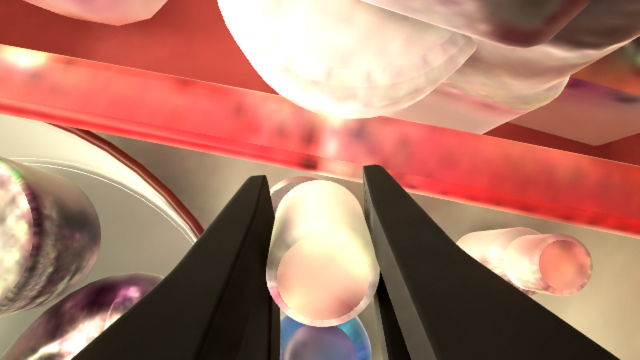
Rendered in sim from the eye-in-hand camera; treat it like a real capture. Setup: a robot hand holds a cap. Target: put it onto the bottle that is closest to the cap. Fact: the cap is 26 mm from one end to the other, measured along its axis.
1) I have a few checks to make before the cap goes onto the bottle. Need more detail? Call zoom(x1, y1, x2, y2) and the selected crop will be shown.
zoom(230, 120, 440, 330)
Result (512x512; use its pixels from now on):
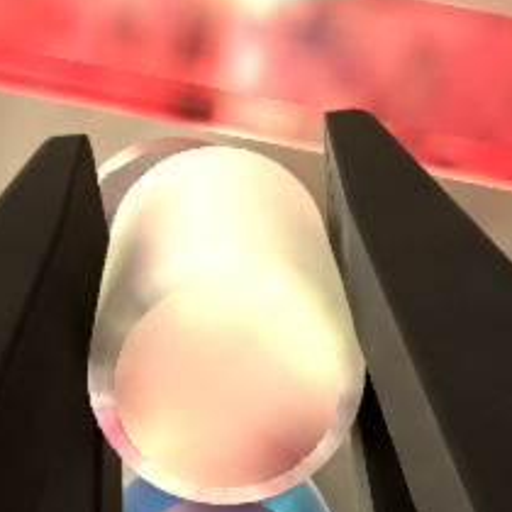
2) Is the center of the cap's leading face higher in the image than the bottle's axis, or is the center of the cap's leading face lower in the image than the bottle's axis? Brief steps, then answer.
Lower end at (217, 246), bottle at (162, 225)
Gap along the axis ≈ 5.8 mm
Pushed straight on, it lands at (217, 249)
Its miss has a component of 24.5 px toward the bottom of the picture
Scale that way ≈ 12.16 px/mm
Offset = 24.5 / 12.16 = 2.0 mm
=> Lower
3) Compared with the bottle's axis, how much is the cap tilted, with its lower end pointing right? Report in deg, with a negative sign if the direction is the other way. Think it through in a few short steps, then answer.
Lower end at (217, 246)
20 mm back along its center line: (224, 346)
If it were straight, that would be at (215, 230)
The difference has a component of 8.5 px right
At about 15.76 px/mm, that's 8.5 / 15.76 = 0.5 mm
Its upper end leans asin(0.5 / 20) = 1° that way, so its lower end points left
=> -1
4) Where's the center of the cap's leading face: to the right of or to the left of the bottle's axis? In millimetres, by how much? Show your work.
Lower end at (217, 246), bottle at (162, 225)
Gap along the axis ≈ 5.8 mm
Pushed straight on, it lands at (217, 249)
Its miss has a component of 54.9 px right
Scale that way ≈ 12.15 px/mm
Offset = 54.9 / 12.15 = 4.5 mm
=> Right, 4.5 mm
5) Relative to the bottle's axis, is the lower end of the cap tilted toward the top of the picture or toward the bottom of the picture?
Up
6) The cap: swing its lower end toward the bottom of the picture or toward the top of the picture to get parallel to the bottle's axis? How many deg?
Down, 21 degrees
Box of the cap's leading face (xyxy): [109, 142, 324, 346]
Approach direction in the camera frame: [0.00, 0.12, 0.99]
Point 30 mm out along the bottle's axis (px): (140, 193)
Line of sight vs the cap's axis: 19 degrees
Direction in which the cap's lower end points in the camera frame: [-0.02, -0.25, 0.97]
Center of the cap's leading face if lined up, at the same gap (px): (159, 220)
